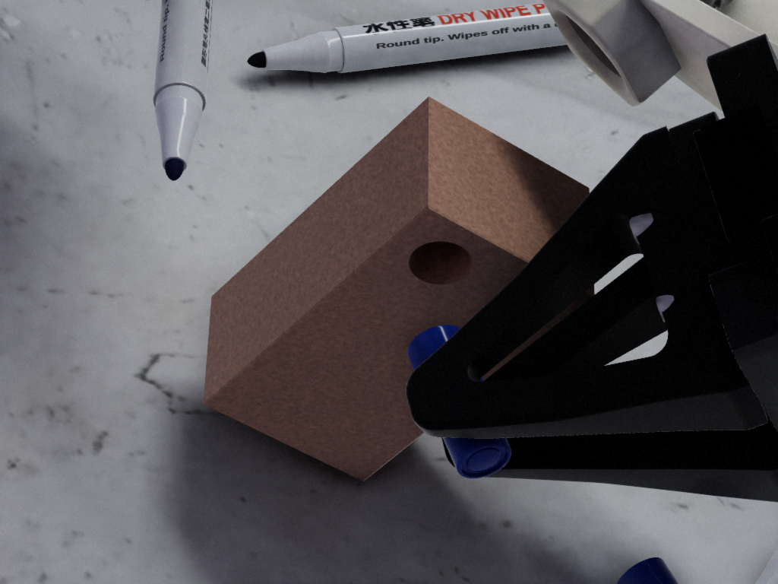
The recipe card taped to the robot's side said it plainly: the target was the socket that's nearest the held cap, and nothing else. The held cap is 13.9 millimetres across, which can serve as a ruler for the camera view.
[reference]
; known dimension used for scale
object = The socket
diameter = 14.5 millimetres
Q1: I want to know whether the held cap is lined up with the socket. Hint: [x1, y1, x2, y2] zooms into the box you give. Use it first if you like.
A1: [280, 90, 660, 470]
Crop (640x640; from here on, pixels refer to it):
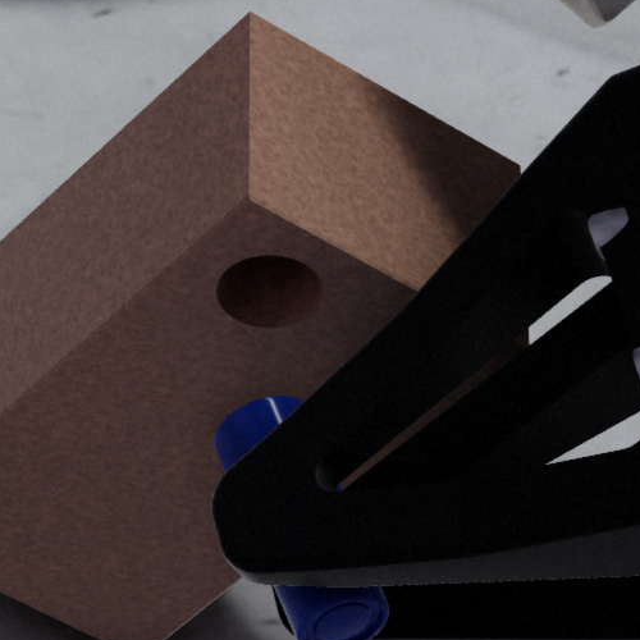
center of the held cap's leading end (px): (261, 428)
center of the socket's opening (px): (269, 291)
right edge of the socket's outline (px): (323, 292)
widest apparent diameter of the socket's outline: 107 px
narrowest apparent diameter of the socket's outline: 72 px
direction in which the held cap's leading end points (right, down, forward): [-0.31, -0.75, 0.59]
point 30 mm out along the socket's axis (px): (269, 459)
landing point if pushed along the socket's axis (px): (262, 343)
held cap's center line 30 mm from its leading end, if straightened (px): (261, 601)
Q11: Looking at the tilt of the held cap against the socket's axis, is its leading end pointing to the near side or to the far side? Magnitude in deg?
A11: near side, 4°
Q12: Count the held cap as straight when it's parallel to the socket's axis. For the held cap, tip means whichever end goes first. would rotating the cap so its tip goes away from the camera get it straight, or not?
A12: yes
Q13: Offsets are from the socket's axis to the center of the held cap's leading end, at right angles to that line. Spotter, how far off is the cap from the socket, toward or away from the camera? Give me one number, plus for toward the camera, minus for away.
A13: -10.5 mm
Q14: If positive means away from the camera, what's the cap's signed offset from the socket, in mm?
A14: +10.5 mm
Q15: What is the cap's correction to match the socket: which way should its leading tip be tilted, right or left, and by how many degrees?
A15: Right, 19 degrees
